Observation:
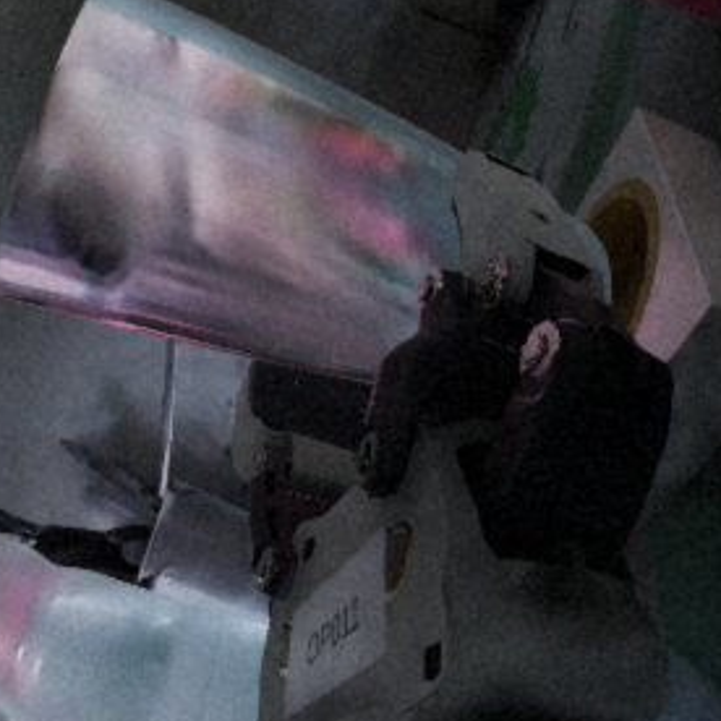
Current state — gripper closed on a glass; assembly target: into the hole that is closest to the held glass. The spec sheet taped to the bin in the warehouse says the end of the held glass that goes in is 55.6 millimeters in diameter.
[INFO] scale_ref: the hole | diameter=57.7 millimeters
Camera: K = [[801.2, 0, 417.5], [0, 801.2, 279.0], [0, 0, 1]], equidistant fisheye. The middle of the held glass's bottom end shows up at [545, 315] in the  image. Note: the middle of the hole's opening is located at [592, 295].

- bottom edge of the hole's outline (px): [556, 394]
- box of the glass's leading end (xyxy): [487, 224, 614, 410]
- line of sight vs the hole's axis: 68°
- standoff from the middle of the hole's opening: 12.2 mm
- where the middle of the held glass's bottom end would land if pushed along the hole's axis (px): [585, 329]
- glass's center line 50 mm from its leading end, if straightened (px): [367, 253]

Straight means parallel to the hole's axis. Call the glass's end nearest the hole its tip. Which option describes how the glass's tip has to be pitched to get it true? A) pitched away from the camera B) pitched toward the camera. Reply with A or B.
B

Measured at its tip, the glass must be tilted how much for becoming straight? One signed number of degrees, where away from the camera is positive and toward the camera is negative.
-17°

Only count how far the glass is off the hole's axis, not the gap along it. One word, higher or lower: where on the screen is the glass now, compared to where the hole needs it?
lower

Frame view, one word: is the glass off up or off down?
down
